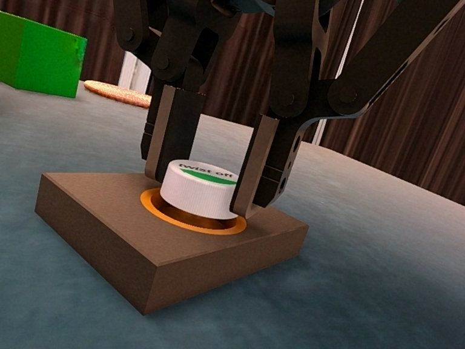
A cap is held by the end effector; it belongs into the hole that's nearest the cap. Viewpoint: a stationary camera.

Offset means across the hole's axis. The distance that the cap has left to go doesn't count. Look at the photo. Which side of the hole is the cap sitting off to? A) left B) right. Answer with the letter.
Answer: B

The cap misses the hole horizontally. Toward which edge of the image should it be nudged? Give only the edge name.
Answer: left
